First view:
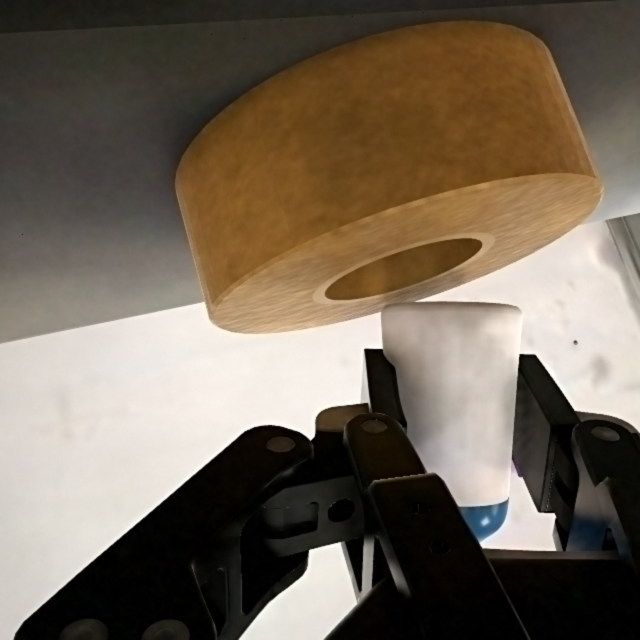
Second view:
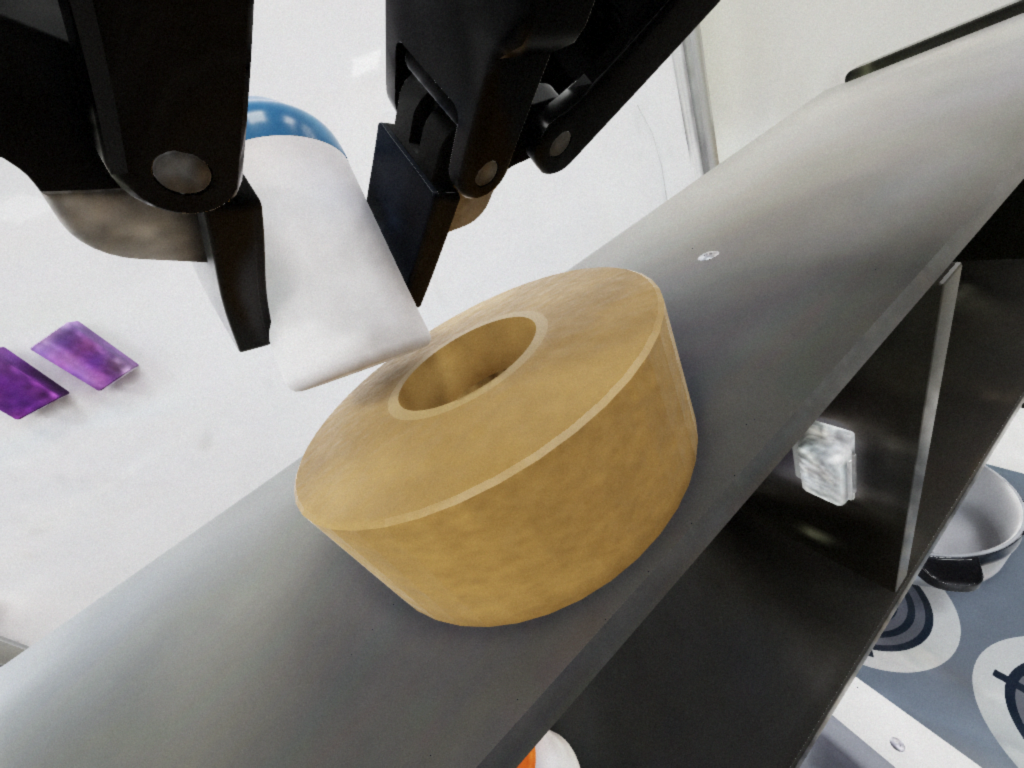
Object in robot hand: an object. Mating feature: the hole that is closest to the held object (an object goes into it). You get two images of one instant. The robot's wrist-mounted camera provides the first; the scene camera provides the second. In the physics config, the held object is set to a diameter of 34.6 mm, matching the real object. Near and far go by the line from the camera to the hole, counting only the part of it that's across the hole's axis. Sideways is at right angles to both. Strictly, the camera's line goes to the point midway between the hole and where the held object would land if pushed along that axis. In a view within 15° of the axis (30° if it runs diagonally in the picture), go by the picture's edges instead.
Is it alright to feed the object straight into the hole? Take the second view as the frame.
No. Swing the object's back end 13° left and 15° toward the camera, pivoting on its leading end. Shift the object 20.0 mm right and 14.9 mm toward the camera. Then push it straight in.
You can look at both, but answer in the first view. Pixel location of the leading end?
(450, 305)
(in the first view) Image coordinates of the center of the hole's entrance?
(402, 271)
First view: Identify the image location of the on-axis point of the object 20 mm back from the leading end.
(449, 385)
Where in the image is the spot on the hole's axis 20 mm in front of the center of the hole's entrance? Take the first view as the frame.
(431, 359)
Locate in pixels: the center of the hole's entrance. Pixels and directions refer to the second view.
(465, 358)
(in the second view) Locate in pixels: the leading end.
(367, 367)
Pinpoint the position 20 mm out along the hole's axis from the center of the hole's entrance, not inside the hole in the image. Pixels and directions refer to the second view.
(416, 279)
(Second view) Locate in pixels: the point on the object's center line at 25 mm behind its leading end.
(324, 268)
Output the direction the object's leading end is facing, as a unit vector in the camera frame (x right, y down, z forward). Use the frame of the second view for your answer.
[0.34, 0.93, 0.17]
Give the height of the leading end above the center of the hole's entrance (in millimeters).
6.8 mm
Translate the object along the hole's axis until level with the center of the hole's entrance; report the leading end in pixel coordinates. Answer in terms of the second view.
(384, 388)
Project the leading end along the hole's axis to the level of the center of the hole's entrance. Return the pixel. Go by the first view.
(441, 280)
